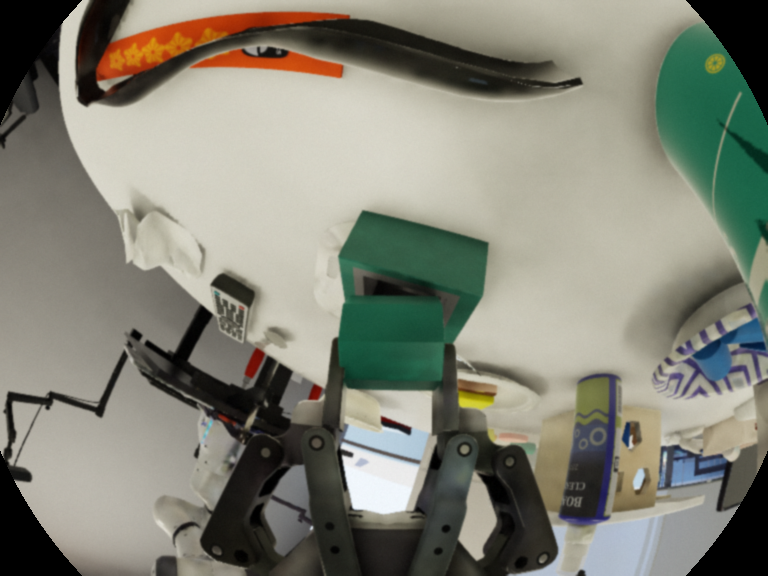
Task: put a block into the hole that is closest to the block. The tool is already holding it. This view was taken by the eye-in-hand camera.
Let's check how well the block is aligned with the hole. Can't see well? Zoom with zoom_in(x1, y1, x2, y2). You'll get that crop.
zoom_in(310, 180, 520, 390)
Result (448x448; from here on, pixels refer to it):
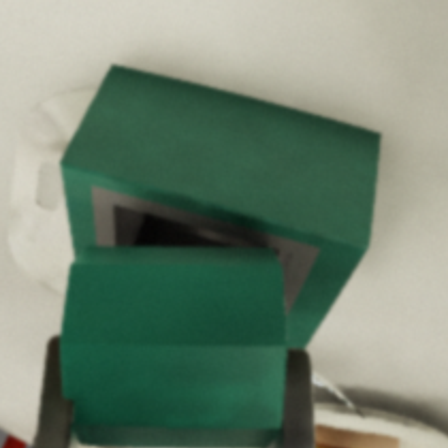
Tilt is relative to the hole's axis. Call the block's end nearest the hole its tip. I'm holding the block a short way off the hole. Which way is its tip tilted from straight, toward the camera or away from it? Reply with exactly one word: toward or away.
away
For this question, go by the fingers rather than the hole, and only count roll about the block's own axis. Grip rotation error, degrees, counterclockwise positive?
+7°
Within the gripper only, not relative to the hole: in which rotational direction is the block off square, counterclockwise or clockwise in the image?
Counterclockwise
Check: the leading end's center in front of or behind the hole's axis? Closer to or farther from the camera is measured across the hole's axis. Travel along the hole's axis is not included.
in front
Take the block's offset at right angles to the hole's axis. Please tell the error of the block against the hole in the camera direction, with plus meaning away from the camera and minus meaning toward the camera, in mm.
-11 mm
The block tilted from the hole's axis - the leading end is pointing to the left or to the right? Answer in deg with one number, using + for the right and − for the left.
-14
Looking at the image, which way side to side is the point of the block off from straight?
Left
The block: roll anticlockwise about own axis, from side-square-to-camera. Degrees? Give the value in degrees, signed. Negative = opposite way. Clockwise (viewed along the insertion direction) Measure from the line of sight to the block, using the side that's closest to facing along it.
2
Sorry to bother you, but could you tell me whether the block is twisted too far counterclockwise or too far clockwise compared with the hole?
Counterclockwise
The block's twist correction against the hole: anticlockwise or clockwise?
The twist correction is clockwise.
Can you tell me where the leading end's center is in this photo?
(179, 266)
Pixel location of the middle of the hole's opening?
(194, 273)
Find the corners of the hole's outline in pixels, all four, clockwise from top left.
(113, 204), (293, 253), (260, 329), (117, 287)
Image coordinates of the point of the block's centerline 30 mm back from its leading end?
(175, 395)
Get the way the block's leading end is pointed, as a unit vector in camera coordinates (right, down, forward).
[0.05, -0.83, 0.56]
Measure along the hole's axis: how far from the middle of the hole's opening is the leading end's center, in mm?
6 mm
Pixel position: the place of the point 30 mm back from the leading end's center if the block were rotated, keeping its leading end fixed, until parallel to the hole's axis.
(137, 389)
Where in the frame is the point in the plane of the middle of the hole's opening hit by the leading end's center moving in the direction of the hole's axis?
(186, 245)
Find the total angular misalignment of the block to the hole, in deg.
15 degrees
